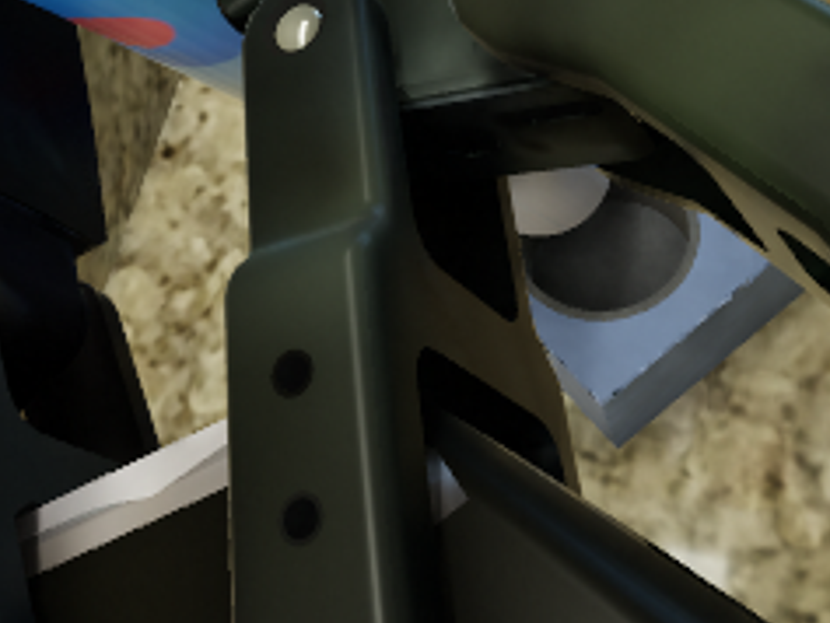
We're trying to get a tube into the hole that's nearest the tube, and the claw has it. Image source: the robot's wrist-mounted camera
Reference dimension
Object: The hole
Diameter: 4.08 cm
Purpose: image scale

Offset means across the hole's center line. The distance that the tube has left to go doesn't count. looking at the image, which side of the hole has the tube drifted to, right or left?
left
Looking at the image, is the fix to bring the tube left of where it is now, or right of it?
The fix is to bring it right.
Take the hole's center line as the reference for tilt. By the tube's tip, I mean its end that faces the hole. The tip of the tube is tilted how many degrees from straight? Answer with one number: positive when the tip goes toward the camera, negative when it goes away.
-17°
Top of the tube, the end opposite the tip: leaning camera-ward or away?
Camera-ward
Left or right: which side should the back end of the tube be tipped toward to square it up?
Right
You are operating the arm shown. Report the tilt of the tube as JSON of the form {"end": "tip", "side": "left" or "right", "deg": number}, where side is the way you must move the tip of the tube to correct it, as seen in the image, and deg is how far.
{"end": "tip", "side": "left", "deg": 11}
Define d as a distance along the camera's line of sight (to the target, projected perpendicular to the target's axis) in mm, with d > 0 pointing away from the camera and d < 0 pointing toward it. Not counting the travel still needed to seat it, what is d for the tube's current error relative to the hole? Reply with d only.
16.4
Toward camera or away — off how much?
16.4 mm away from the camera.
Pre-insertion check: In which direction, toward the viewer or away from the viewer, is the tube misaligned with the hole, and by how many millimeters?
Away from the viewer, 16.4 mm
